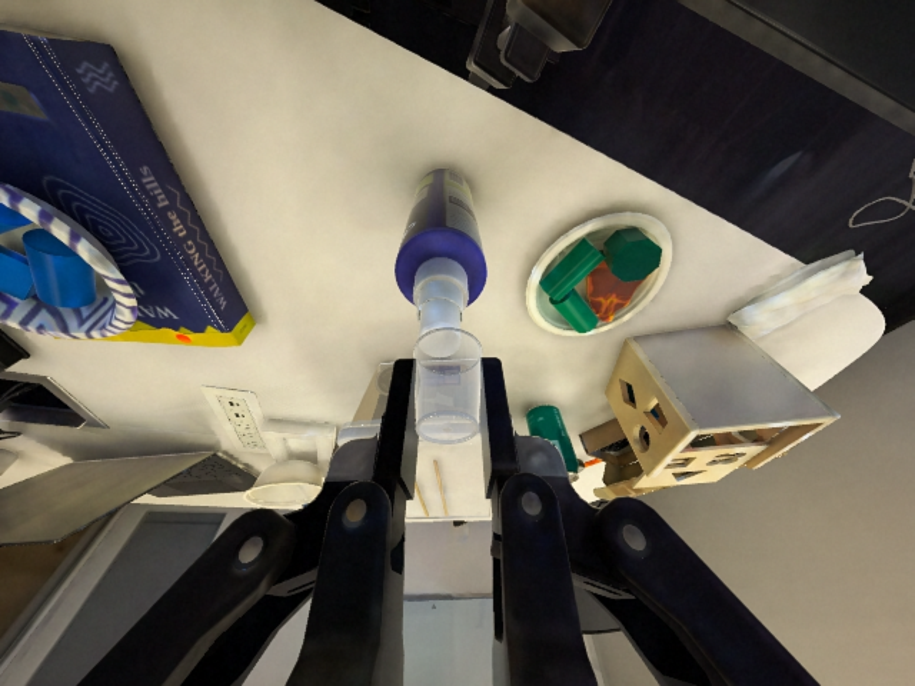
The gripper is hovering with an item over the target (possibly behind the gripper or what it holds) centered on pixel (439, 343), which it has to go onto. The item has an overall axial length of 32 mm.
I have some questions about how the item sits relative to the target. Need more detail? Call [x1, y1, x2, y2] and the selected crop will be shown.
[360, 280, 540, 460]
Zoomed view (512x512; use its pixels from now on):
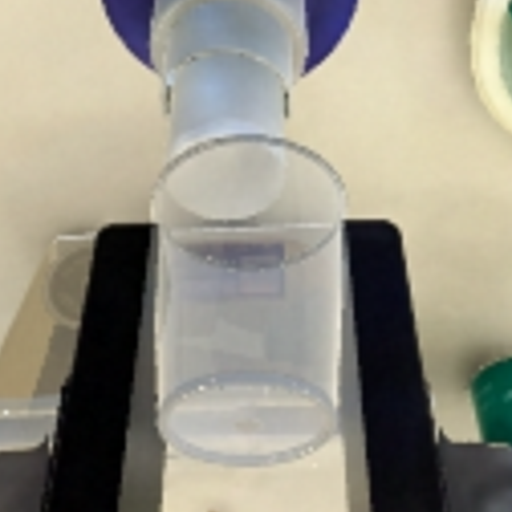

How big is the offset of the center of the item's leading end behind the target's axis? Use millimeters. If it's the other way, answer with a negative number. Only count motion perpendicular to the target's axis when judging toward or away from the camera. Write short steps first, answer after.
Leading end at [249, 206], target at [224, 181]
Gap along the axis ≈ 7.5 mm
Pushed straight on, it lands at [249, 167]
Its miss has a component of 14.1 px toward the viewer
Scale that way ≈ 5.1 px/mm
Offset = 14.1 / 5.1 = 2.8 mm
=> -2.8

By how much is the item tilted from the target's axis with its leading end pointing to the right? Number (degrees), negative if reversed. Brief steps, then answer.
Leading end at [249, 206]
30 mm back along its center line: [247, 414]
If it were straight, that would be at [250, 413]
The difference has a component of 3.0 px to the left
At about 9.55 px/mm, that's 3.0 / 9.55 = 0.3 mm
Its tail end leans asin(0.3 / 30) = 1° that way, so its leading end points to the right
=> 1

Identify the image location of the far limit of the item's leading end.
[247, 267]

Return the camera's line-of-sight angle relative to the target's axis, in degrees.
44°

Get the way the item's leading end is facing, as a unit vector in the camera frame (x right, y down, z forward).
[-0.02, -0.70, 0.71]

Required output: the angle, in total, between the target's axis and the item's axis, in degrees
1°
